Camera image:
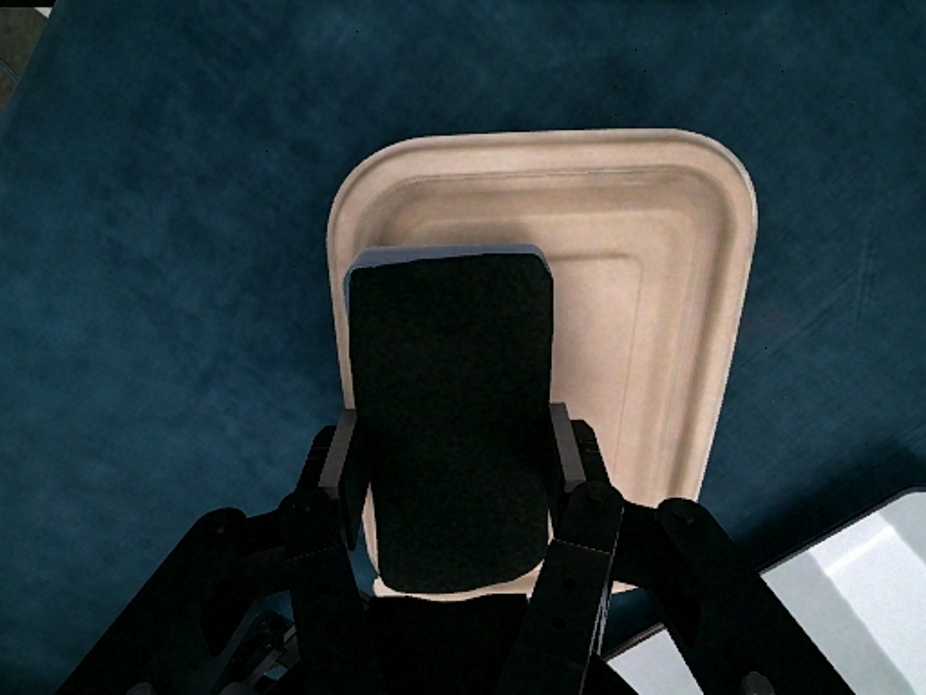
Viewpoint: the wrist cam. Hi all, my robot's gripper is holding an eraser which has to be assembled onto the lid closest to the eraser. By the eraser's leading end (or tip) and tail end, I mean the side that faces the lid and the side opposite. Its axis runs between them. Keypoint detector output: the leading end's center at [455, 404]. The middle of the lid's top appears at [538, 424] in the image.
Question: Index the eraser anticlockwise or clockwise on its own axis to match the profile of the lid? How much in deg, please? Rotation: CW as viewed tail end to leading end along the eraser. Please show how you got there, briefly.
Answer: Across its leading end, its midline runs from [372, 406] to [539, 403]
Matched to the lid, that would run from [372, 405] to [539, 404]
So it's rolled about 1° anticlockwise
=> Clockwise, 1°

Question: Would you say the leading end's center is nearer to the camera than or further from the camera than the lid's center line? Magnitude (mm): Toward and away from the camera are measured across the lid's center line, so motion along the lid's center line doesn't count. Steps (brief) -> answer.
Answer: Leading end at [455, 404], lid at [538, 424]
Gap along the axis ≈ 1.7 mm
Pushed straight on, it lands at [455, 401]
Its miss has a component of 34.9 px nearer to the camera
Scale that way ≈ 2.5 px/mm
Offset = 34.9 / 2.5 = 14.0 mm
=> Nearer, 14.0 mm

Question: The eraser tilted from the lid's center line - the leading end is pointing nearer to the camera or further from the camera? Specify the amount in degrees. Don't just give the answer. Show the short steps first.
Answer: If it were straight, the eraser would be seen about 34° from end-on
It's seen about 34° from end-on
Its tail end leans 34 - 34 = 0°
=> 0°

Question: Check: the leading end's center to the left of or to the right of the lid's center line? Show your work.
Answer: Leading end at [455, 404], lid at [538, 424]
Gap along the axis ≈ 1.7 mm
Pushed straight on, it lands at [455, 401]
Its miss has a component of 78.5 px to the left
Scale that way ≈ 3.06 px/mm
Offset = 78.5 / 3.06 = 25.7 mm
=> Left

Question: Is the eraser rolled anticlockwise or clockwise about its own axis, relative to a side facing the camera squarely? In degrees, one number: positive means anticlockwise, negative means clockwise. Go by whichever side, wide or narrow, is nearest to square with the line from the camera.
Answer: 4

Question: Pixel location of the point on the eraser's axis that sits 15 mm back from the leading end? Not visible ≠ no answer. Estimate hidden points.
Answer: [454, 433]

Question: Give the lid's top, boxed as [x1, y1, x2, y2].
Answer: [448, 257, 647, 551]

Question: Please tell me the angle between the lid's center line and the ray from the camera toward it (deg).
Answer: 37°

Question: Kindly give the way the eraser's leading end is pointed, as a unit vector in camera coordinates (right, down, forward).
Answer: [0.01, -0.48, 0.88]

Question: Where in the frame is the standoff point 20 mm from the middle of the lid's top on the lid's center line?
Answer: [548, 463]
